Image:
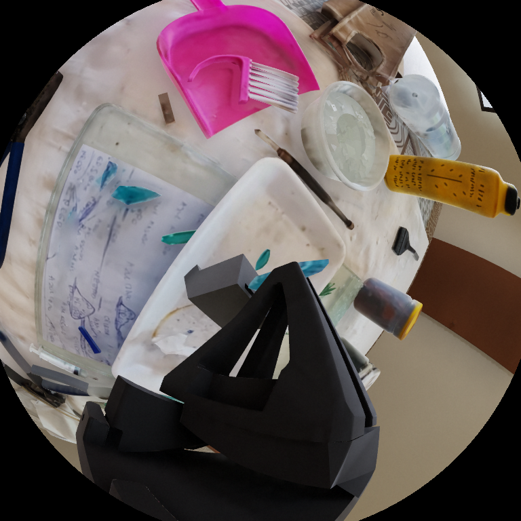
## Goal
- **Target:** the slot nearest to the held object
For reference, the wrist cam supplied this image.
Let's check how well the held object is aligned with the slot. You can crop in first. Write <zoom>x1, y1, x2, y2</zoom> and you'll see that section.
<zoom>190, 230, 290, 330</zoom>
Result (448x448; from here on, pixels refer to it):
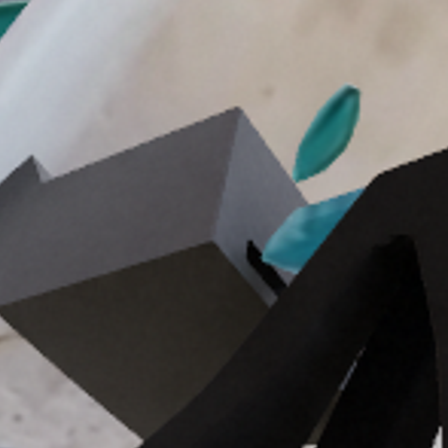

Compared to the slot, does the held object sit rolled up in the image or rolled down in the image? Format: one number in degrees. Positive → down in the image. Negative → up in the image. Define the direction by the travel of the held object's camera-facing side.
-0.9

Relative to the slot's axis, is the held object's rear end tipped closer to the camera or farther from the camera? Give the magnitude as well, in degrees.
closer, 13.2 deg

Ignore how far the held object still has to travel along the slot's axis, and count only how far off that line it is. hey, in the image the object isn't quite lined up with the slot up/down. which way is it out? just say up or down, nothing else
up

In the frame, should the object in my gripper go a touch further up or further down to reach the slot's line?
down

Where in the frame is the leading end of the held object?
(267, 255)

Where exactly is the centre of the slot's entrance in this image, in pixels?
(267, 272)

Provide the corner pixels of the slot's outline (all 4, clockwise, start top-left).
(248, 237), (287, 284), (284, 305), (245, 258)

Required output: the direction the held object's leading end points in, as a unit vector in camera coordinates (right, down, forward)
[-0.78, 0.30, 0.55]

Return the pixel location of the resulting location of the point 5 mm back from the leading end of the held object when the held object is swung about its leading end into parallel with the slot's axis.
(299, 245)

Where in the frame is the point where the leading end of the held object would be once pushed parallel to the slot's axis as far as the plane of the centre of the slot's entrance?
(255, 258)

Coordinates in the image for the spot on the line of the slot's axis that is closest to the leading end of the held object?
(278, 269)
